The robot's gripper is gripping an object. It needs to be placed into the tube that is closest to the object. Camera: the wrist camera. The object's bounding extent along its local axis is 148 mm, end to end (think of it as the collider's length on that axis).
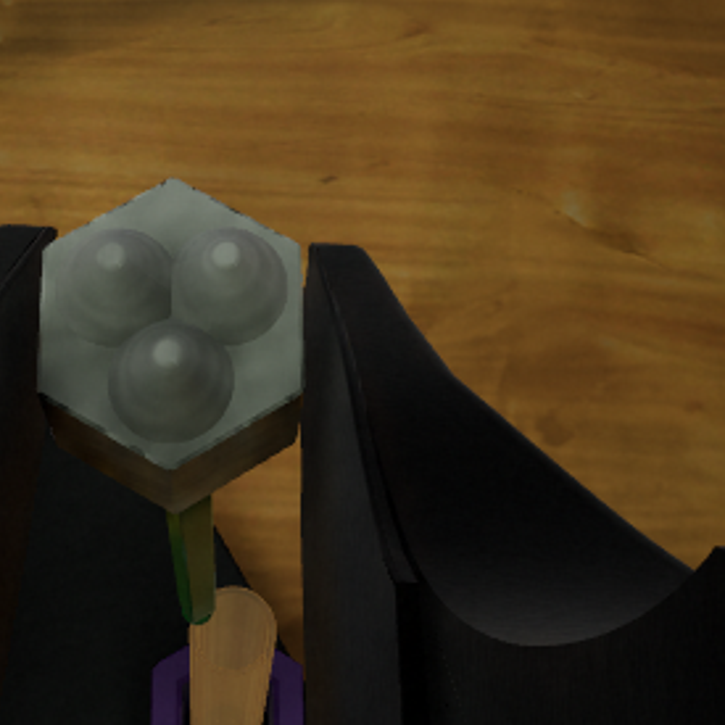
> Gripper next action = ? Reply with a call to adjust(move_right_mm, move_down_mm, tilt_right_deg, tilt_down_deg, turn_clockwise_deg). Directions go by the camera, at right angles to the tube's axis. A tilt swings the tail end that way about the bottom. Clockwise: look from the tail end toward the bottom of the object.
adjust(5.1, 2.4, 1, -6, 0)
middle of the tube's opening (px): (233, 630)
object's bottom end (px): (198, 610)
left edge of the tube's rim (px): (196, 630)
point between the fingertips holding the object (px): (186, 219)
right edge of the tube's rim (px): (269, 631)
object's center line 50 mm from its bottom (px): (192, 547)
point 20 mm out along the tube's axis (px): (235, 592)
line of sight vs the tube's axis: 14°
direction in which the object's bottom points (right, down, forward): [-0.03, 0.47, 0.88]
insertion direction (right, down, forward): [-0.04, 0.56, 0.82]
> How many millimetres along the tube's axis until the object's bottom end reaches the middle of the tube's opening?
Can't tell exactly from nearly end-on: probably 0 to 6 mm. A side view would settle it.
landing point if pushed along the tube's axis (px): (198, 613)
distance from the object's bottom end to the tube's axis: 6 mm
